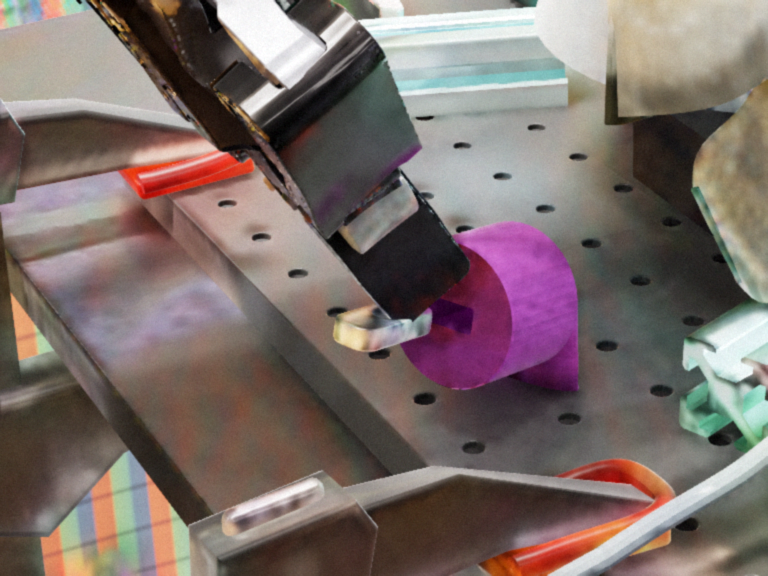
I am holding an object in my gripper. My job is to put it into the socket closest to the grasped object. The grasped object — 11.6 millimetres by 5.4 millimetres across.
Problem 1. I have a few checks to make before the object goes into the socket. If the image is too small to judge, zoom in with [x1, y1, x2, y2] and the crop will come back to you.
[320, 220, 500, 400]
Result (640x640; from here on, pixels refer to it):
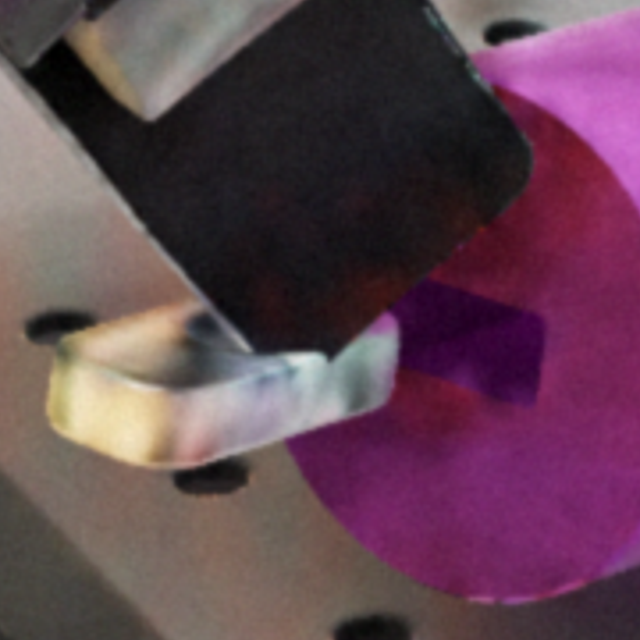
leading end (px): [349, 333]
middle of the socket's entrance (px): [463, 338]
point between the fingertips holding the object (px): [400, 245]
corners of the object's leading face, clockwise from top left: [295, 271], [416, 318], [404, 396], [284, 348]
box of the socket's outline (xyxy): [381, 266, 547, 411]
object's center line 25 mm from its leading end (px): [103, 409]
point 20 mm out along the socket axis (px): [276, 399]
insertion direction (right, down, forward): [0.61, -0.18, 0.77]
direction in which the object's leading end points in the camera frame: [0.62, -0.18, 0.76]
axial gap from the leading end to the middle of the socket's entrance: 12 mm
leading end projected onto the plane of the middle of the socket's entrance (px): [458, 298]
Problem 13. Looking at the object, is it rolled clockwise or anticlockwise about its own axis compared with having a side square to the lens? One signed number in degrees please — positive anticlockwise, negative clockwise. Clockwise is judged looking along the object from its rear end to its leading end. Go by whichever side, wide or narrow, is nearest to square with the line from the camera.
-31
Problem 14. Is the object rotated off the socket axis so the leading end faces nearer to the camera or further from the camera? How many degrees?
0 degrees
